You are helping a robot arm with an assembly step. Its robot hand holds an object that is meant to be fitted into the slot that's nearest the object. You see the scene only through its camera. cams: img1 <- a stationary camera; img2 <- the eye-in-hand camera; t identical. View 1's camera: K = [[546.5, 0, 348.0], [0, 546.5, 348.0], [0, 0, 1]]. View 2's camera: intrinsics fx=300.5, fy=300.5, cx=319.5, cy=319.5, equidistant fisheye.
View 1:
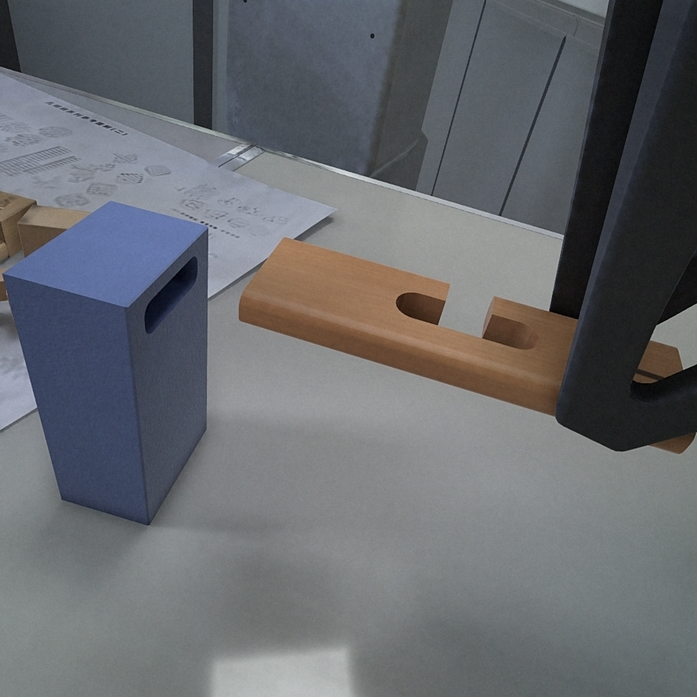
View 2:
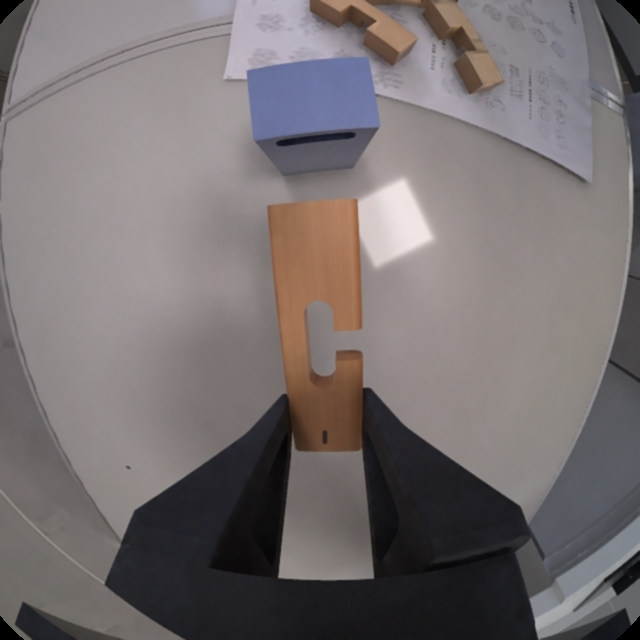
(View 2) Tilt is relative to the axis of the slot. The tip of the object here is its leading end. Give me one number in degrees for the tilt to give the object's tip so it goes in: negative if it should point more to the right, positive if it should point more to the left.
+3.2°

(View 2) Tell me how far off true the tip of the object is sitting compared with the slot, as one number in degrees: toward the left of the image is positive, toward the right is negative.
-3.2°

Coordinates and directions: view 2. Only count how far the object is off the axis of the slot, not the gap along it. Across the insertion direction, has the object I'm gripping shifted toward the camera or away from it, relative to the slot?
It has shifted toward the camera.

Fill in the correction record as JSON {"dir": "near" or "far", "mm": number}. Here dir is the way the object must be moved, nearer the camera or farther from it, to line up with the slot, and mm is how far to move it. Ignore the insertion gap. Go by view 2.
{"dir": "far", "mm": 14}

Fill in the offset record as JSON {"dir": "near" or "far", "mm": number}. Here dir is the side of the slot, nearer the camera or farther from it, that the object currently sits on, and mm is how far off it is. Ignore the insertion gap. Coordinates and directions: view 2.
{"dir": "near", "mm": 14}

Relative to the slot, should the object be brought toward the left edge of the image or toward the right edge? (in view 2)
It should be brought toward the right edge.
